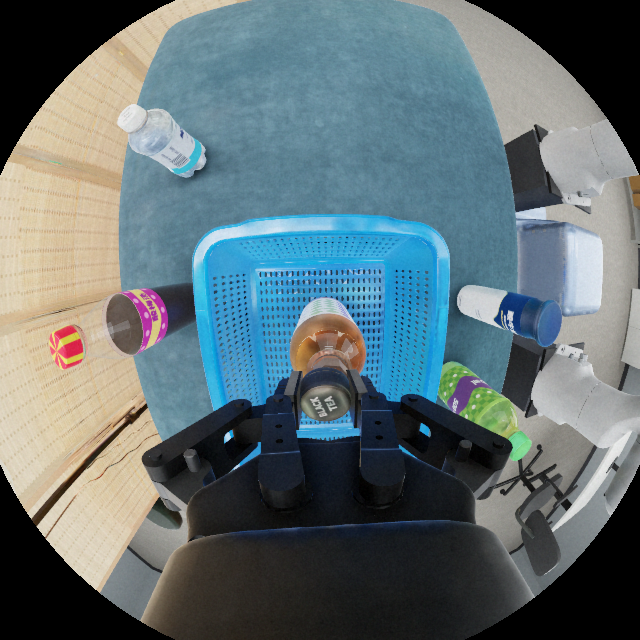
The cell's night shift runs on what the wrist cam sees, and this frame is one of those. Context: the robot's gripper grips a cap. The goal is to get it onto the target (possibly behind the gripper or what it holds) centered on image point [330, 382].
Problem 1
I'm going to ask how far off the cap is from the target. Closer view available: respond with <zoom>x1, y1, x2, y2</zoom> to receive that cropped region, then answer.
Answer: <zoom>280, 340, 380, 440</zoom>
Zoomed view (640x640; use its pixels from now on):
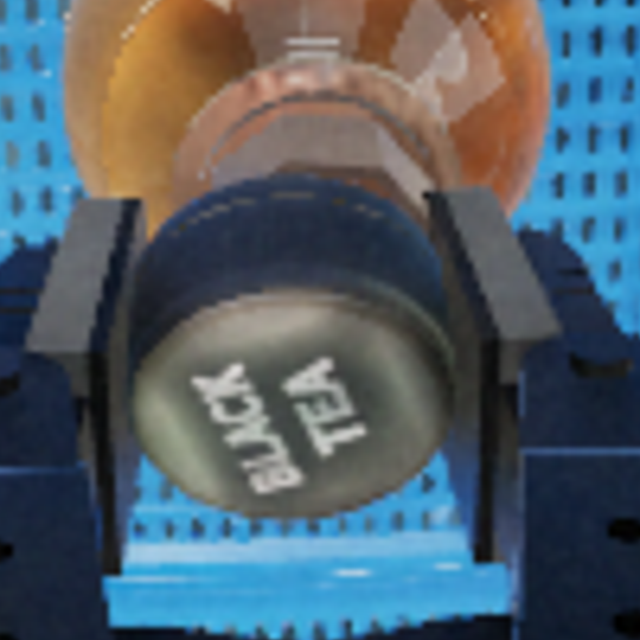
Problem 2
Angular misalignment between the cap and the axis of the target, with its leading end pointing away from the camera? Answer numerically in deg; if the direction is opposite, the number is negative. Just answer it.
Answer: -10
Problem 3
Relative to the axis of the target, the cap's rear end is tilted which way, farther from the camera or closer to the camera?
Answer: farther
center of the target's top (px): [323, 271]
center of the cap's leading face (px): [288, 301]
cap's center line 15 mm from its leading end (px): [292, 407]
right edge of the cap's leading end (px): [445, 290]
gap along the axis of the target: 6 mm
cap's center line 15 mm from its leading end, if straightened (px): [291, 382]
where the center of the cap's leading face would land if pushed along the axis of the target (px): [286, 274]
